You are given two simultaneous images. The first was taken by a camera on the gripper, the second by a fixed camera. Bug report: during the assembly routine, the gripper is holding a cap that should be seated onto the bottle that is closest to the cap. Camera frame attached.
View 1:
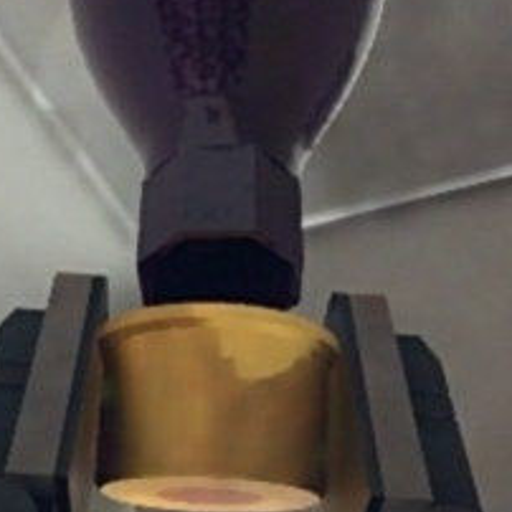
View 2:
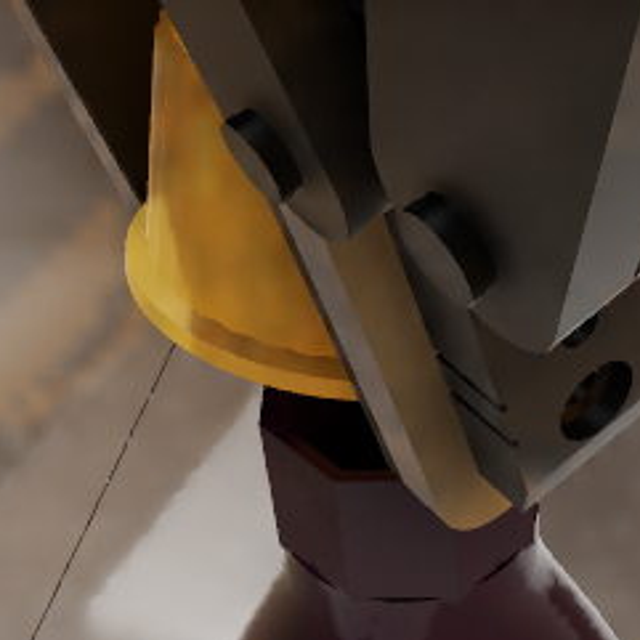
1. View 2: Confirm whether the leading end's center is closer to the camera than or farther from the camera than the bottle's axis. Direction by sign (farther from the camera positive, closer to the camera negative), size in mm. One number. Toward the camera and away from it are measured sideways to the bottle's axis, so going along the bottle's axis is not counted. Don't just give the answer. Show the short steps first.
View 2: leading end at (335, 278), bottle at (398, 382)
View 1: leading end at (216, 350), bottle at (220, 284)
Let g be the gap along the axis, d the offset away from view 2's camera, and s the offset to the right in view 2
s ≈ -4.5 mm
In view 2 it looks 8.7 mm out along the axis: 0.73 g + 0.68 d + 0.01 s = 8.7
In view 1 it looks -0.5 mm across the axis (right is positive): 0.8 d - 0.6 s = -0.5
Solving: g = 15.7 mm, d = -4.0 mm
Final answer: -4.0

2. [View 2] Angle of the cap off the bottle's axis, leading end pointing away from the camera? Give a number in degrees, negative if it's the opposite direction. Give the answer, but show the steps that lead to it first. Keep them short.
If it were straight, the cap would be seen about 51° from end-on
It's seen about 59° from end-on
Its back end leans 59 - 51 = 8° farther from the camera, so its leading end points closer to the camera
Final answer: -8

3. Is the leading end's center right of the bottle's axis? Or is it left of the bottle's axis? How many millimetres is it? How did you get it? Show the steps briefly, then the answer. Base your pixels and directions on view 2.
Leading end at (335, 278), bottle at (398, 382)
Gap along the axis ≈ 15.5 mm
Pushed straight on, it lands at (350, 417)
Its miss has a component of 50.7 px left
Scale that way ≈ 11.26 px/mm
Offset = 50.7 / 11.26 = 4.5 mm
Final answer: left, 4.5 mm

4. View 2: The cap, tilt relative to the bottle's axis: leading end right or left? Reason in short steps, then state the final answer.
Leading end at (335, 278)
10 mm back along its center line: (350, 164)
If it were straight, that would be at (323, 173)
The difference has a component of 27.6 px right
At about 13.22 px/mm, that's 27.6 / 13.22 = 2.1 mm
Its back end leans asin(2.1 / 10) = 12° that way, so its leading end points left
Final answer: left
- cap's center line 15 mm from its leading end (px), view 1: (211, 459)
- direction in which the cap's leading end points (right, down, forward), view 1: [0.05, -0.97, 0.25]
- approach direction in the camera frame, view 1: [0.03, -0.88, 0.48]
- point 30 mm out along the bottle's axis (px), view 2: (375, 87)
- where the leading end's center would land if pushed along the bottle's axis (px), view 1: (217, 259)
